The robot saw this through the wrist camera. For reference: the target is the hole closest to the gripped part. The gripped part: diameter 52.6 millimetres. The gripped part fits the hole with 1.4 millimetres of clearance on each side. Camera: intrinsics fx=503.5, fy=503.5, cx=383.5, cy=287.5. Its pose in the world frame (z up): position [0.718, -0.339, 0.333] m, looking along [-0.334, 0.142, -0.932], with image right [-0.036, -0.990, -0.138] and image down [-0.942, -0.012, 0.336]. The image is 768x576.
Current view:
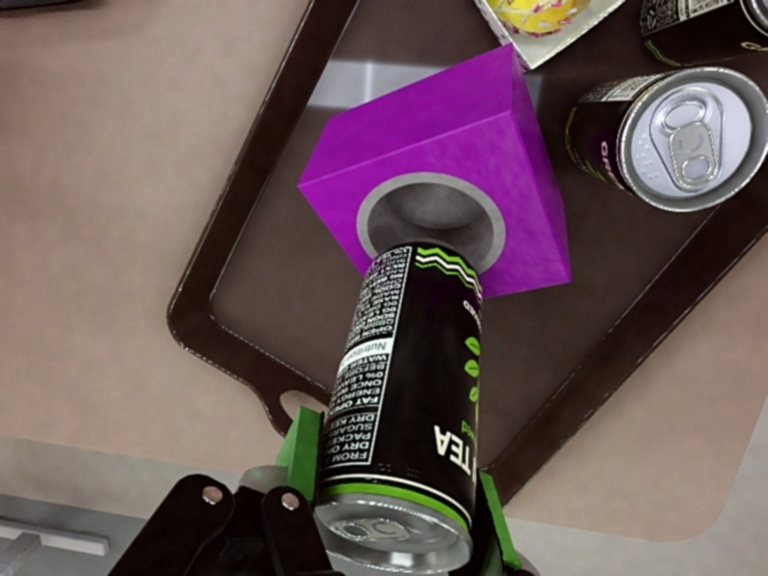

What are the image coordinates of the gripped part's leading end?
[424, 273]

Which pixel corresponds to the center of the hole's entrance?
[429, 234]

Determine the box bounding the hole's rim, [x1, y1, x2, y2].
[367, 182, 493, 278]

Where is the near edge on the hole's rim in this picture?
[437, 183]

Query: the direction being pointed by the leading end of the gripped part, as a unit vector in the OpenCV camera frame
[0.16, -0.69, 0.71]

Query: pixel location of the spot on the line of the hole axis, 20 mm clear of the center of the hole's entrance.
[423, 267]

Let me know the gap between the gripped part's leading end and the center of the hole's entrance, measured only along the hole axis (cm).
0.35

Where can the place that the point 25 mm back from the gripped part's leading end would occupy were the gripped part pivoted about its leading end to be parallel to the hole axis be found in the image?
[417, 315]

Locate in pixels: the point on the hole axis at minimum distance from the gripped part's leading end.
[428, 240]

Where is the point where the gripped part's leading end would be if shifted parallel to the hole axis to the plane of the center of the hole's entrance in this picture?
[425, 268]

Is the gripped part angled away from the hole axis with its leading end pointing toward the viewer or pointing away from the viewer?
Away

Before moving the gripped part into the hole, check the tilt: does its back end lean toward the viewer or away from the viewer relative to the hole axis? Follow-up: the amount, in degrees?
4° toward

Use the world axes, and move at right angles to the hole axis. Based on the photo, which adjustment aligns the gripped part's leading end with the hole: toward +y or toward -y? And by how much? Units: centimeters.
0.23 cm -y

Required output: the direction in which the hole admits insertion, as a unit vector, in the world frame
[0.47, -0.07, -0.88]

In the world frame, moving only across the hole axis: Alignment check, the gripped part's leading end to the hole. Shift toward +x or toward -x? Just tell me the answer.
+x

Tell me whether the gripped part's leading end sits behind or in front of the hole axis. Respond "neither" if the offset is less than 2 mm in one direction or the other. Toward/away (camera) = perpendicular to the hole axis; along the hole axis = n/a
Behind
